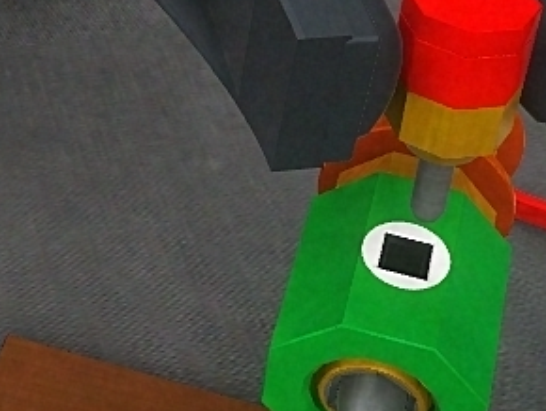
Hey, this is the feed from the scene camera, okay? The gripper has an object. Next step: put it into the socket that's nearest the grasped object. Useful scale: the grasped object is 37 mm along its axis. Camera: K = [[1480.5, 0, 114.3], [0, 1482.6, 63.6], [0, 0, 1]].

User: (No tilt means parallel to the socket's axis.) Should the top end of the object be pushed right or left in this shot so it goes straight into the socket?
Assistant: Right.
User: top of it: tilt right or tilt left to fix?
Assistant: right
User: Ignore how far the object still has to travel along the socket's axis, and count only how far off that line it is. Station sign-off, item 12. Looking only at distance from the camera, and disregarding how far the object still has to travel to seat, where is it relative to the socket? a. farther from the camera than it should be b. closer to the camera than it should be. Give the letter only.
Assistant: b
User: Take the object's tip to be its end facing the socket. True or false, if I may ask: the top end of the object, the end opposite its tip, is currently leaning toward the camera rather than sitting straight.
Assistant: False
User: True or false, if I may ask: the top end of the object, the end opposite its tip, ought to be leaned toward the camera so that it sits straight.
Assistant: True
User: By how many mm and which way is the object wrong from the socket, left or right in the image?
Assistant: 1 mm right
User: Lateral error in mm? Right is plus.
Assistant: 1 mm
